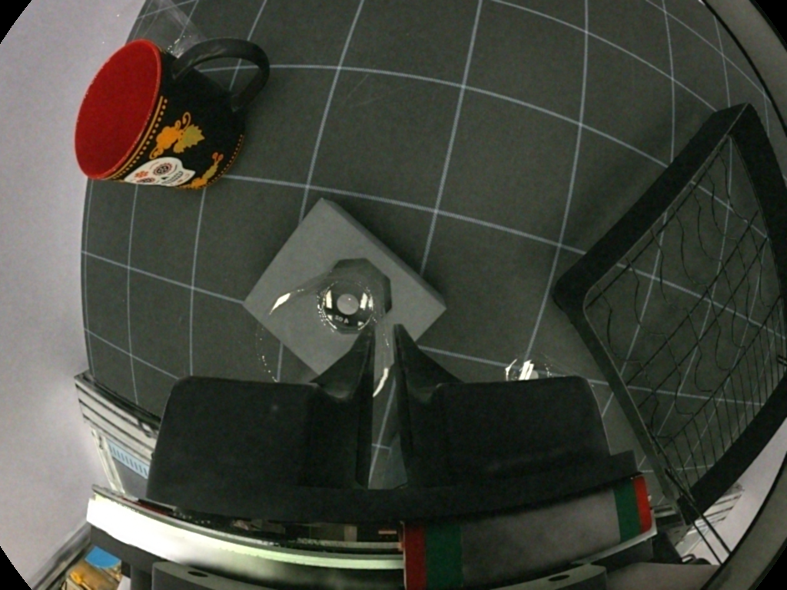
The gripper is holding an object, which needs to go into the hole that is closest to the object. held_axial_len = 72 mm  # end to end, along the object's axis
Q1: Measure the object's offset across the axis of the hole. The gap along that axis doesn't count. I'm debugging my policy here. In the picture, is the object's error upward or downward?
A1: Downward

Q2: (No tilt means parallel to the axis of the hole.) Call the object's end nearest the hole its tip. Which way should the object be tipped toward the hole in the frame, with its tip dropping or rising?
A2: dropping
